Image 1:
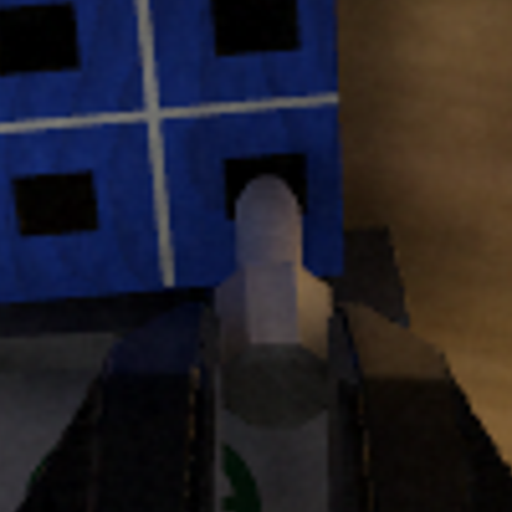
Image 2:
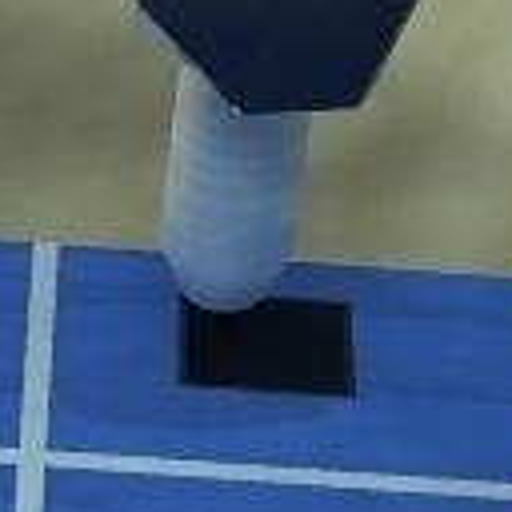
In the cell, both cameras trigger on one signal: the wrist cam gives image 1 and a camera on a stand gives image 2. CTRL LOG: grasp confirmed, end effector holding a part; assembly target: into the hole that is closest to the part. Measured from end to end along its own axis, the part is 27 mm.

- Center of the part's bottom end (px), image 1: (266, 188)
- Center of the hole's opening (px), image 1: (265, 186)
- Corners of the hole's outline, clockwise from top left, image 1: (225, 161), (301, 154), (304, 210), (229, 217)
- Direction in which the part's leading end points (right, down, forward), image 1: [0.05, -0.53, 0.85]
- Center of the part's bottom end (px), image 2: (220, 289)
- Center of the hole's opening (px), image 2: (265, 343)
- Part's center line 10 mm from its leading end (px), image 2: (242, 120)
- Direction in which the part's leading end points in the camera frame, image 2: [-0.08, 0.81, 0.59]
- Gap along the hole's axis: 3.0 mm
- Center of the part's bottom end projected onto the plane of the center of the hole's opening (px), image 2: (215, 341)
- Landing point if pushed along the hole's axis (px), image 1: (263, 168)
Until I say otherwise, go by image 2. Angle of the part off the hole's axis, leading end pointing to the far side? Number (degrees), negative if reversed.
4.1
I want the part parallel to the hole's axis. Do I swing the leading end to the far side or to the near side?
Near side
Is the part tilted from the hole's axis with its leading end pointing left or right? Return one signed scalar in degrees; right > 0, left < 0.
-0.9
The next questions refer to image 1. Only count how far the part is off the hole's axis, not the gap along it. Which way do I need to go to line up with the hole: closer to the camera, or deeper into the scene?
Deeper into the scene.
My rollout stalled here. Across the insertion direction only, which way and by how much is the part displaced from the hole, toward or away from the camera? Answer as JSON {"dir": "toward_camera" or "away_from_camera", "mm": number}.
{"dir": "toward_camera", "mm": 2.5}
